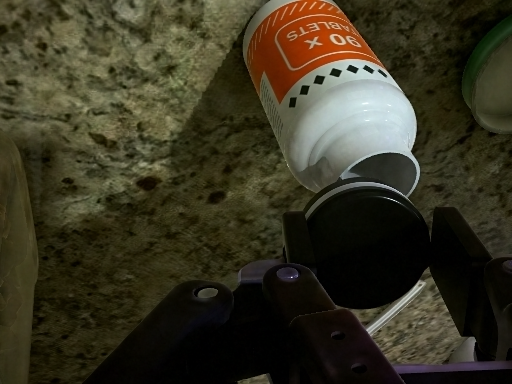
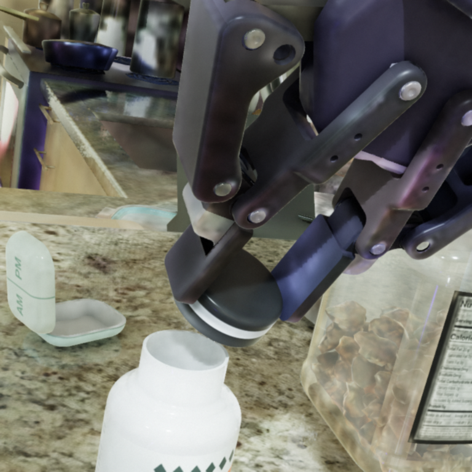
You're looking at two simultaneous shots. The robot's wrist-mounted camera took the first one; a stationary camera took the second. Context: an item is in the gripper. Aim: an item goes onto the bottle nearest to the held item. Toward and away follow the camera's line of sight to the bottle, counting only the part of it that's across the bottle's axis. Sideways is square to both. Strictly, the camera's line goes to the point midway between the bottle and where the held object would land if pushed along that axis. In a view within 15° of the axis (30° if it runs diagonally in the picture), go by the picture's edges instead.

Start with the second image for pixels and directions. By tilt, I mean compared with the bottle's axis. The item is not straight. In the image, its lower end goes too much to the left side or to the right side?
left

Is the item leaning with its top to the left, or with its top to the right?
Top to the right

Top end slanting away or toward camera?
toward

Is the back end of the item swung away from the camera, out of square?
No

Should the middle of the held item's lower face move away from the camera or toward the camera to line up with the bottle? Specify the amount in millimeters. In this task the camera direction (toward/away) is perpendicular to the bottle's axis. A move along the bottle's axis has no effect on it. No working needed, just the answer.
10.4 mm toward

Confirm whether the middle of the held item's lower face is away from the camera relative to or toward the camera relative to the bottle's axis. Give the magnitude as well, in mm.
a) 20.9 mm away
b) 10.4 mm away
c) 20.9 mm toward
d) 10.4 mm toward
b

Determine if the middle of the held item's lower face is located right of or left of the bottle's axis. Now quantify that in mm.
8.4 mm right

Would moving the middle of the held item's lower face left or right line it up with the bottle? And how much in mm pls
8.4 mm left
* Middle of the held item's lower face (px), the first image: (356, 235)
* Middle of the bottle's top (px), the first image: (376, 185)
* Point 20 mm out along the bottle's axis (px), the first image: (400, 227)
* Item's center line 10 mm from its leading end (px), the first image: (363, 248)
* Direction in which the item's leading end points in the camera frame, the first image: [-0.03, -0.32, 0.95]
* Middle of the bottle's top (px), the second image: (186, 349)
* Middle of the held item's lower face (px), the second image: (218, 303)
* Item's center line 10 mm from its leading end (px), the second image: (232, 286)
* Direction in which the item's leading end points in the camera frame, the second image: [-0.51, 0.67, 0.53]
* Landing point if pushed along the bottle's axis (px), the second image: (210, 341)
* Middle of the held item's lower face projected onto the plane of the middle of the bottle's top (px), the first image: (340, 201)

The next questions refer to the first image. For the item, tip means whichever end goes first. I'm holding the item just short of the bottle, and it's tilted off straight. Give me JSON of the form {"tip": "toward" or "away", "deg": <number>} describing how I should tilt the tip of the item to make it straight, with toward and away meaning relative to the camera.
{"tip": "toward", "deg": 27}

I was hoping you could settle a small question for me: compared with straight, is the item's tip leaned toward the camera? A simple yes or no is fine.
No
